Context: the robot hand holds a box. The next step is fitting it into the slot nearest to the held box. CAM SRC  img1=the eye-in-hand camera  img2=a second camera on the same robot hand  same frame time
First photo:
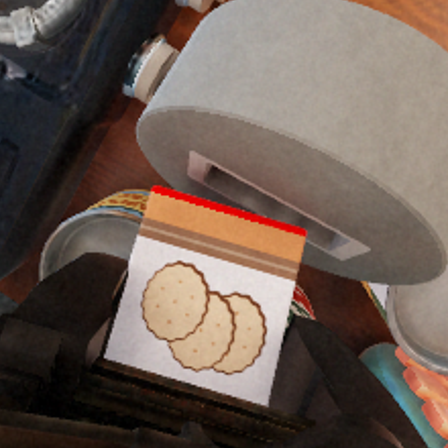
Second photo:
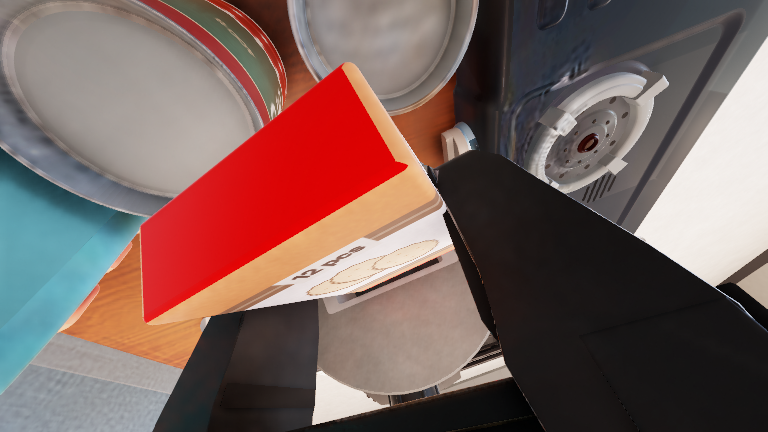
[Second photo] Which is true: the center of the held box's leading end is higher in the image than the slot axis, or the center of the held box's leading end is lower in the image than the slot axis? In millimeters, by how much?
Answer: higher, 5.1 mm
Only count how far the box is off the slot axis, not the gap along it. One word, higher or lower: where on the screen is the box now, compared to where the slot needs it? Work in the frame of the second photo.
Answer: higher
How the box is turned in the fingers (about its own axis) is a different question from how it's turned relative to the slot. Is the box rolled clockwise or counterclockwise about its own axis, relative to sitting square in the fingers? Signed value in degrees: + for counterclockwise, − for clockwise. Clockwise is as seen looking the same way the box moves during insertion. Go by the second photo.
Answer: 2
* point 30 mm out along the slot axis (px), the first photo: (228, 293)
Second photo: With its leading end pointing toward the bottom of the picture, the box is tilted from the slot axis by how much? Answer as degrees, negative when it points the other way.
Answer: -3
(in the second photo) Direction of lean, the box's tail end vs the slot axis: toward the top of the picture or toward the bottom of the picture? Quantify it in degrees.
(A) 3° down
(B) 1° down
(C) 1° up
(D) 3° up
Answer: A
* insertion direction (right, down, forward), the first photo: [0.48, -0.84, 0.24]
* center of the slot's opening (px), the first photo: (271, 209)
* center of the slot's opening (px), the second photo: (380, 262)
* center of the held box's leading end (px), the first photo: (227, 212)
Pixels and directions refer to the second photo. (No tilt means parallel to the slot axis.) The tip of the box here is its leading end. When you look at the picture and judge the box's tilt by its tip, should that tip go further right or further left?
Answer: The tip should go further left.
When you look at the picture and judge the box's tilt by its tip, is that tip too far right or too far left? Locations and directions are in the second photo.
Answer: The tip is too far right.
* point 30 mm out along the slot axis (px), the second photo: (361, 253)
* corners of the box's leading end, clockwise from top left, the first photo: (154, 183), (311, 229), (292, 237), (154, 196)
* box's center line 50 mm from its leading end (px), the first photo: (184, 373)
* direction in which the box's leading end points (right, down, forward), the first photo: [0.28, -0.94, 0.21]
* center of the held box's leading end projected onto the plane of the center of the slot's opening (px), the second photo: (404, 249)
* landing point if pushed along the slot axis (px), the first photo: (238, 192)
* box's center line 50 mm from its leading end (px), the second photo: (326, 227)
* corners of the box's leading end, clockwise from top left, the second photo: (347, 251), (446, 198), (470, 242), (361, 292)
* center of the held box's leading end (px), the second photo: (402, 247)
